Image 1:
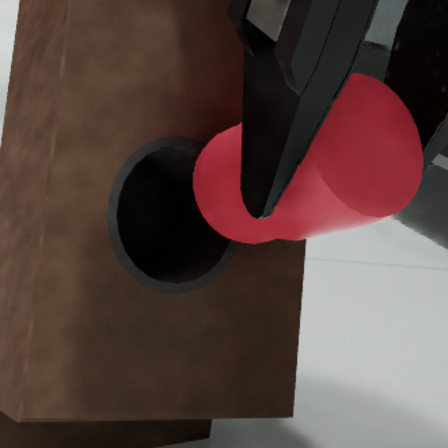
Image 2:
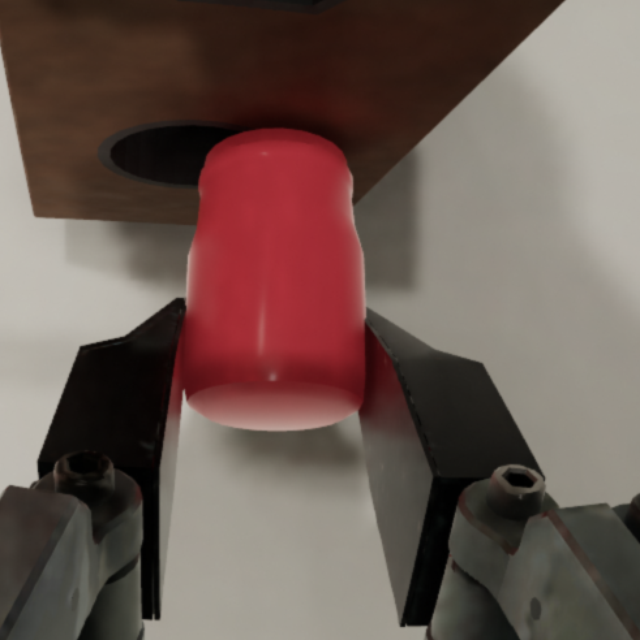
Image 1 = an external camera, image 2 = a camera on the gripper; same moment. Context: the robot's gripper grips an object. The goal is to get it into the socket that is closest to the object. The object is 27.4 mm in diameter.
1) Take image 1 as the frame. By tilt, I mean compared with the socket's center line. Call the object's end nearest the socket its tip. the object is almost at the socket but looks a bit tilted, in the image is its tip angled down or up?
its tip is angled down.

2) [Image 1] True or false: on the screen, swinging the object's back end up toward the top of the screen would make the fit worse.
True

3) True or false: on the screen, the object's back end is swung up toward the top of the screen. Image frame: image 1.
True

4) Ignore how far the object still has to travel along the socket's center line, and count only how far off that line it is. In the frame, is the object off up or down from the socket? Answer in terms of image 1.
up

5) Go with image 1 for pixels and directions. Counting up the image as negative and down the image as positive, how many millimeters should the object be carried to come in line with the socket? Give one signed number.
+5.8 mm

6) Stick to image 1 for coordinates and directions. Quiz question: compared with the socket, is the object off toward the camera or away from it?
Away from it

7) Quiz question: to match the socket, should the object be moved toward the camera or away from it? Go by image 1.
Toward it
